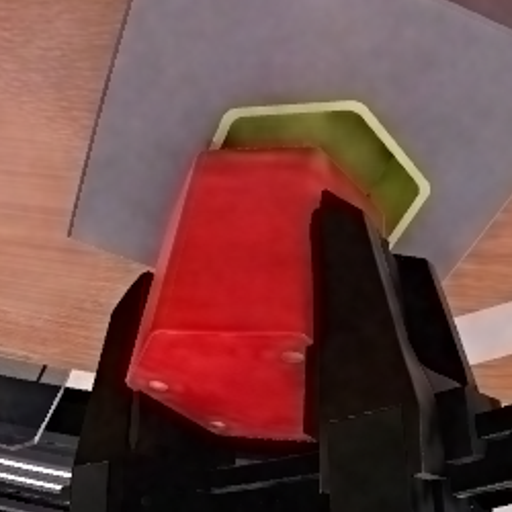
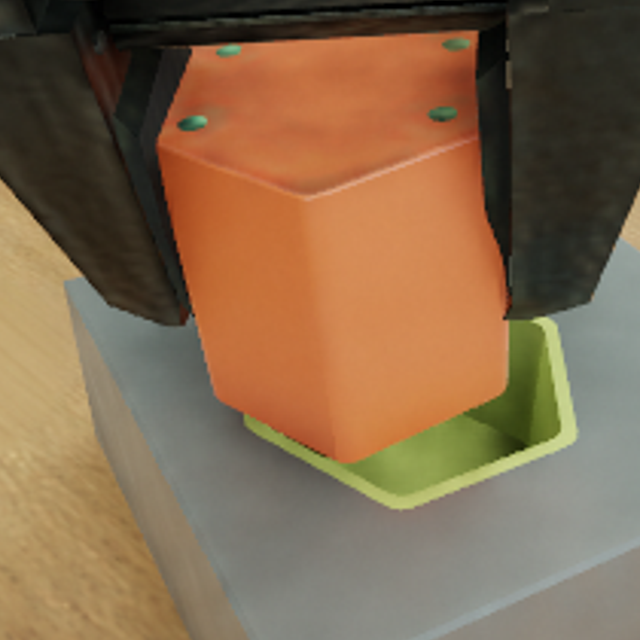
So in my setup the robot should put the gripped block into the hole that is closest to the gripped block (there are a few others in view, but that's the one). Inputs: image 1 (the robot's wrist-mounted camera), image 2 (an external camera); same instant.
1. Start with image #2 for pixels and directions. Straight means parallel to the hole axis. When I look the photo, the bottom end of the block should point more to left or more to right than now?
left
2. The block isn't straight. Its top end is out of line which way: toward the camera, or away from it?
toward
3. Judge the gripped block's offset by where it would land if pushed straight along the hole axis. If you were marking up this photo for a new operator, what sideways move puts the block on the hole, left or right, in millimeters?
Right, 6.6 mm
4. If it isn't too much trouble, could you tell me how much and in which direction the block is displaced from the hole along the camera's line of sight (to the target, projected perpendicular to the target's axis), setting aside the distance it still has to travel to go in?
1.8 mm away from the camera
